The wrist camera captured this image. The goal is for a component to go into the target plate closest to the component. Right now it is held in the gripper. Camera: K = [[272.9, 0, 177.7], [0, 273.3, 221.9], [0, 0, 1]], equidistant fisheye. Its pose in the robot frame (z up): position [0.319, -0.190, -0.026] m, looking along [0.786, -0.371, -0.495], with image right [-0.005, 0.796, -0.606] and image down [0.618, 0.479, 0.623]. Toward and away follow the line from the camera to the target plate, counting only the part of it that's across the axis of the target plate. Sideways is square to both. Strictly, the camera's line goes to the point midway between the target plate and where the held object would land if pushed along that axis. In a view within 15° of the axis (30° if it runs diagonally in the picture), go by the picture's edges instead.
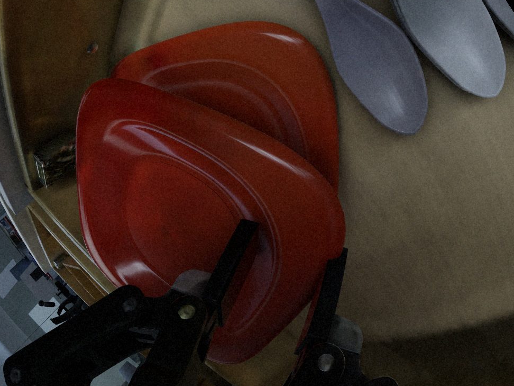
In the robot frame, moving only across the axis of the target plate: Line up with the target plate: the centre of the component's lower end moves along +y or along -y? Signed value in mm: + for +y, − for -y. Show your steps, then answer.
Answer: Move toward the bottom of the picture ≈ -15.6 mm, along [0.46, 0.89, 0.00]
Move to the far side ≈ -7.4 mm, along [0.89, -0.46, 0.00]
y: -15.6 × 0.89 + -7.4 × -0.46 = -10.5 mm
Answer: -10.5

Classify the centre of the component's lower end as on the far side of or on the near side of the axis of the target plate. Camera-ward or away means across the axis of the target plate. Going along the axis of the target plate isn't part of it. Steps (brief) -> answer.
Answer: Leading end at (176, 232), target plate at (209, 162)
Gap along the axis ≈ 47.4 mm
Pushed straight in, it lands at (220, 185)
Its miss has a component of 7.8 px to the far side
Scale that way ≈ 1.05 px/mm
Offset = 7.8 / 1.05 = 7.4 mm
Answer: Far side

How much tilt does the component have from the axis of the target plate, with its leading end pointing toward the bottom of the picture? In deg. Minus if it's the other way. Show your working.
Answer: Leading end at (176, 232)
10 mm back along its center line: (164, 241)
If it were straight, that would be at (165, 244)
The difference has a component of 2.7 px toward the top of the picture
At about 1.87 px/mm, that's 2.7 / 1.87 = 1.4 mm
Its tail end leans asin(1.4 / 10) = 8° that way, so its leading end points toward the bottom of the picture
Answer: 8

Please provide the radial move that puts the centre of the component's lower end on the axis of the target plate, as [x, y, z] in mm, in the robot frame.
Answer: [-13.7, -10.5, 0.0]

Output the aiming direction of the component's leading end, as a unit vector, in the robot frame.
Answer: [0.24, 0.04, -0.97]

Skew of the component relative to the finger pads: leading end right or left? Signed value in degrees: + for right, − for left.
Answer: 7

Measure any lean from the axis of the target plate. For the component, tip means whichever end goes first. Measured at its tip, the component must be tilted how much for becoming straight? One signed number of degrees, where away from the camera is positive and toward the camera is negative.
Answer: -11°
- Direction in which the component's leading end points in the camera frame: [0.62, -0.44, 0.65]
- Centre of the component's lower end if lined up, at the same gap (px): (160, 207)
